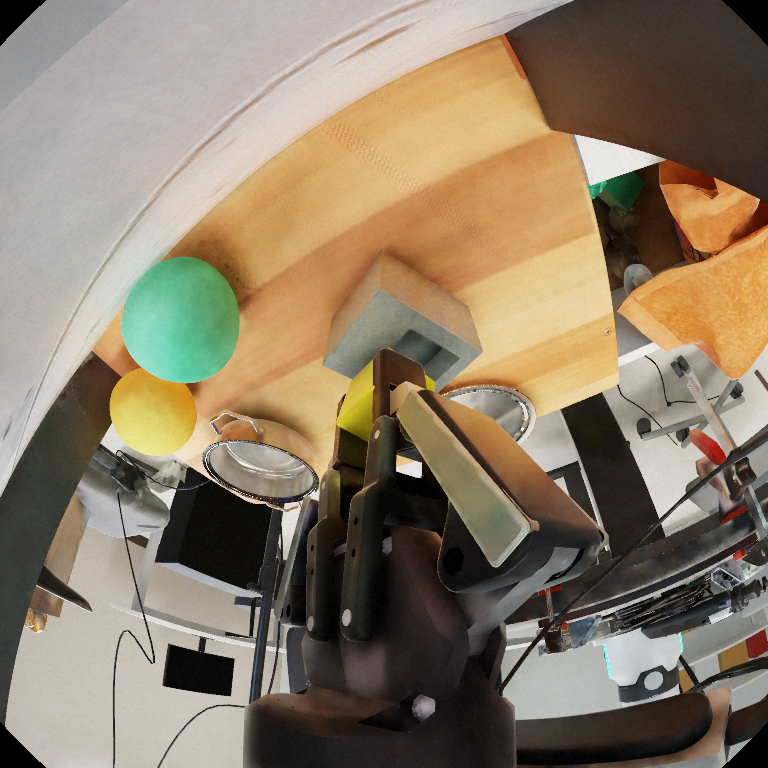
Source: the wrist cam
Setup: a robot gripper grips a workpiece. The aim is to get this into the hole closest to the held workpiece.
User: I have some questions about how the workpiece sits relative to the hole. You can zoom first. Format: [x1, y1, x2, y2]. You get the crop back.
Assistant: [270, 260, 520, 510]
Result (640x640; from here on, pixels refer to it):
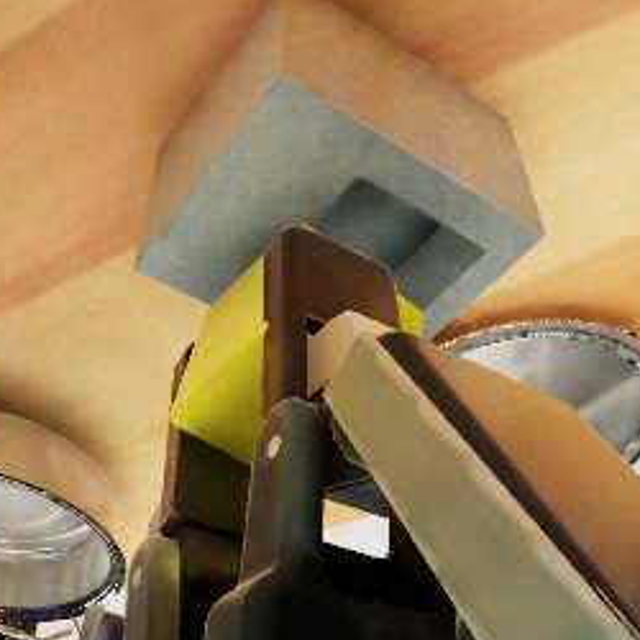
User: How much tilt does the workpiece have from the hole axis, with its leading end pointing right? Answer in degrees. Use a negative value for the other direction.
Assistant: 9
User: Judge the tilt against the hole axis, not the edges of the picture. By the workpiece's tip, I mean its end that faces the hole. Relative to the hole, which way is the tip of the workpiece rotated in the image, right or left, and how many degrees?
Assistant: Right, 9 degrees
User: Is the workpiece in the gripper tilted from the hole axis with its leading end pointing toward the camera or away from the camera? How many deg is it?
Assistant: away, 6°
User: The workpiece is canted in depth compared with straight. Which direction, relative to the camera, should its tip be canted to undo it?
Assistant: Toward the camera
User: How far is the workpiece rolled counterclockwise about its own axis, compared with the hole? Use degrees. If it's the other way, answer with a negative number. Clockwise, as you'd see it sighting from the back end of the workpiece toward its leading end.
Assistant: -3
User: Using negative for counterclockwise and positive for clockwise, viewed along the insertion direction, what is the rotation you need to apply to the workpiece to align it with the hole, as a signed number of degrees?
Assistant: -3°
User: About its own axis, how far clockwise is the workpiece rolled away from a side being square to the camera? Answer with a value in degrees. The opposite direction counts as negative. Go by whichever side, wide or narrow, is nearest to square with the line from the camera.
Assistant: 29
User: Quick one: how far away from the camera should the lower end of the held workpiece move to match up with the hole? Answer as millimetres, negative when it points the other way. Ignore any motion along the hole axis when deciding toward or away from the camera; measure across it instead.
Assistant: -3
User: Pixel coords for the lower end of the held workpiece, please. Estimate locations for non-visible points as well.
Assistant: [312, 310]
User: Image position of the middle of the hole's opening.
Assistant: [374, 266]
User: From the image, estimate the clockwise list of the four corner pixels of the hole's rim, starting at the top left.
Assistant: [358, 174], [487, 250], [387, 343], [262, 281]
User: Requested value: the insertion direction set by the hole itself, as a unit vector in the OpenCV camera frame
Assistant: [0.00, -0.71, 0.71]
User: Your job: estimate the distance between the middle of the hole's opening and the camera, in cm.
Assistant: 17.0 cm
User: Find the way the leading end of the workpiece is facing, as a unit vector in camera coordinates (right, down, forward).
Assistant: [0.16, -0.63, 0.76]
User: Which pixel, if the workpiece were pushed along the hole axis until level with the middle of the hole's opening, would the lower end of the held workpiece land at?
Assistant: [312, 280]
